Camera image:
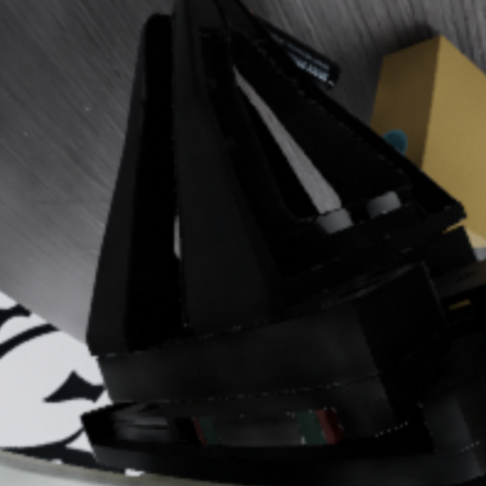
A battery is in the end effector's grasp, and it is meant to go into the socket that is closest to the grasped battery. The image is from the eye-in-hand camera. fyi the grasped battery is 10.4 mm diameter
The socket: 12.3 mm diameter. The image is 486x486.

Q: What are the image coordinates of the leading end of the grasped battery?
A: (329, 77)

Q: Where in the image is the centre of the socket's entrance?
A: (388, 150)

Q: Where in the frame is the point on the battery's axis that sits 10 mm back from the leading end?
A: (304, 63)

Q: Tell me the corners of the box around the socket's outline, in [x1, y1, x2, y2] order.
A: [373, 132, 404, 169]

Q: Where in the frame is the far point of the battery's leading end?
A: (320, 72)

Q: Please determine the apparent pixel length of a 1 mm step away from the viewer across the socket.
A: 2.1

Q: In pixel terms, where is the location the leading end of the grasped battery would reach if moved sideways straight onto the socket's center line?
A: (328, 110)

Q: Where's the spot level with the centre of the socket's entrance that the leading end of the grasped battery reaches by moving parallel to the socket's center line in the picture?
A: (387, 118)

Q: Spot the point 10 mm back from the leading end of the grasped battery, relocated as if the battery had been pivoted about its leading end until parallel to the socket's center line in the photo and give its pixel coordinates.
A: (304, 60)

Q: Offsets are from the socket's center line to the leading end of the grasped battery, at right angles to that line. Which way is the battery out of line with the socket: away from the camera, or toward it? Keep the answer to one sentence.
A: It is out of line away from the camera.

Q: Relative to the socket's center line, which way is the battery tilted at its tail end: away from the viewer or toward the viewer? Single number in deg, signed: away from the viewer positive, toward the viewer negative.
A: -5.5

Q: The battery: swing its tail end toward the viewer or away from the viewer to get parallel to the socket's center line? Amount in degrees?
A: Away, 5.5°
